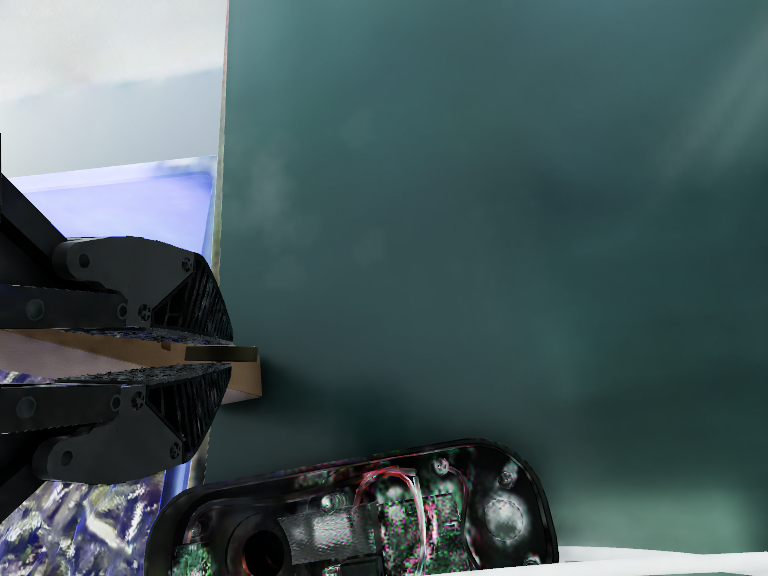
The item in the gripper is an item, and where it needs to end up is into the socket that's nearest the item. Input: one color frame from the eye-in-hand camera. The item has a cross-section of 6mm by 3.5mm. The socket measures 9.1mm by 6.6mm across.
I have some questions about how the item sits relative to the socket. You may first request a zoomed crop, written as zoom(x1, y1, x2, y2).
zoom(70, 290, 240, 460)
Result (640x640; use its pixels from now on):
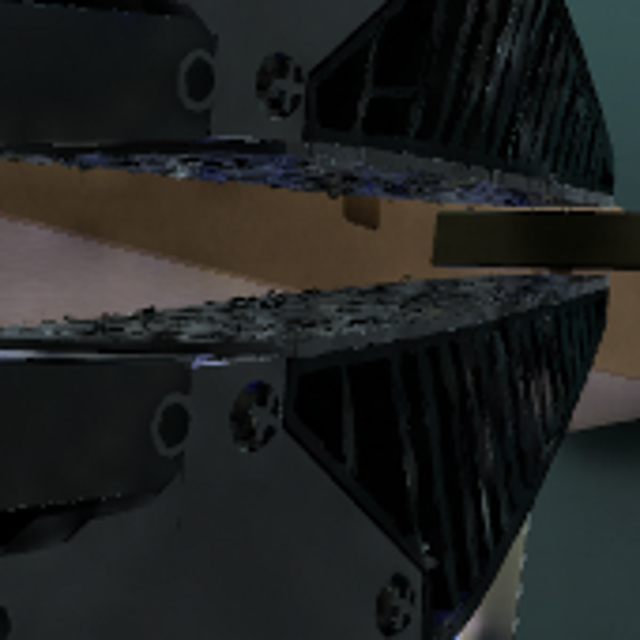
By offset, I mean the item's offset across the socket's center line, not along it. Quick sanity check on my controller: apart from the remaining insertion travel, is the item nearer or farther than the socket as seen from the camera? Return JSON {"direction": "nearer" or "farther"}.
{"direction": "nearer"}
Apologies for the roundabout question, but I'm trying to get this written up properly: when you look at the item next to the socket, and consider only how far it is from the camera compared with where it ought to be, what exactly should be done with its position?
Move it farther from the camera
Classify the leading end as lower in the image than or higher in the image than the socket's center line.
Lower
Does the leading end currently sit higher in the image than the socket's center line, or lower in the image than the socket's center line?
Lower
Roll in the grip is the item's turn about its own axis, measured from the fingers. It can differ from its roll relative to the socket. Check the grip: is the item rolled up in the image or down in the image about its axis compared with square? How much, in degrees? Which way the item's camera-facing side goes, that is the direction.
Can't tell exactly from this view: probably between 17.0° up and 12.0° down. A closer look or another angle would help.
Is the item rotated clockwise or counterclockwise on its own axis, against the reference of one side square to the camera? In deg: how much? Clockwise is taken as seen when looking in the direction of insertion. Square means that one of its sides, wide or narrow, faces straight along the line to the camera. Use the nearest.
Can't tell exactly from this view: somewhere between 19.0° clockwise and 10.0° counterclockwise. I'd look again from closer, or from another side.
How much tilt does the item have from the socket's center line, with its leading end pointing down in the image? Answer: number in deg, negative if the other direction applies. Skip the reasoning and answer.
-11.3
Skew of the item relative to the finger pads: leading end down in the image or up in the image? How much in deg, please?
0.0°
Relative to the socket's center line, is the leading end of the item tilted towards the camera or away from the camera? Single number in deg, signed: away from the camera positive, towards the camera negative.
2.5
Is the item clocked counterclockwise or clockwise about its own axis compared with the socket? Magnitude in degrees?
Hard to tell from this view: probably between 7.0° clockwise and 21.0° counterclockwise. I'd look again from closer, or from another side.
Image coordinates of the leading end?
(440, 238)
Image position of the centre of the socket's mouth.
(361, 187)
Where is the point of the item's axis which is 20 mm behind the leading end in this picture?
(611, 241)
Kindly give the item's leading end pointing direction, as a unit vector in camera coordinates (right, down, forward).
[-0.98, 0.01, 0.19]
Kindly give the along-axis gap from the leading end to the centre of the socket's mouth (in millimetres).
13.9 mm
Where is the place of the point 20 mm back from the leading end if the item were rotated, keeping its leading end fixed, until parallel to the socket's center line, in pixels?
(611, 203)
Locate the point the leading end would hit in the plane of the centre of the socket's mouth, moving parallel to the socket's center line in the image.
(324, 263)
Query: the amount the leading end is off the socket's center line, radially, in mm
12.0 mm
